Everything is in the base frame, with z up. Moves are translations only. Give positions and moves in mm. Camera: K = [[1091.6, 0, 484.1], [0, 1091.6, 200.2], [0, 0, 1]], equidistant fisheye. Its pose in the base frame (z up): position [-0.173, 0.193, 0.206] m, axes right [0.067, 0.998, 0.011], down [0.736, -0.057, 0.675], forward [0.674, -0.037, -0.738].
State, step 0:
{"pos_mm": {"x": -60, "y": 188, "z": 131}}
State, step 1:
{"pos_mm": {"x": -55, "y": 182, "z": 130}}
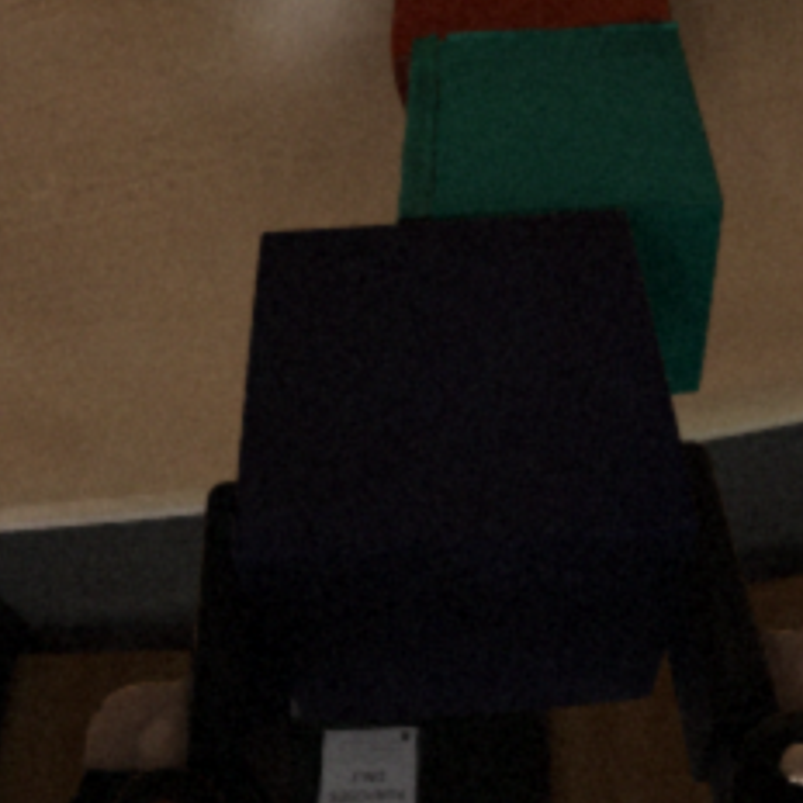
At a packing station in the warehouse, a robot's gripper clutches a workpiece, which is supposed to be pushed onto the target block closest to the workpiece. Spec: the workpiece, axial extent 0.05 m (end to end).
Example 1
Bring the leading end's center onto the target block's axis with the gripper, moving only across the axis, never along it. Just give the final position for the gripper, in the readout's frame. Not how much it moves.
{"x": -54, "y": 199, "z": 130}
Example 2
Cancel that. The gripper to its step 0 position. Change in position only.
{"x": -5, "y": 6, "z": 1}
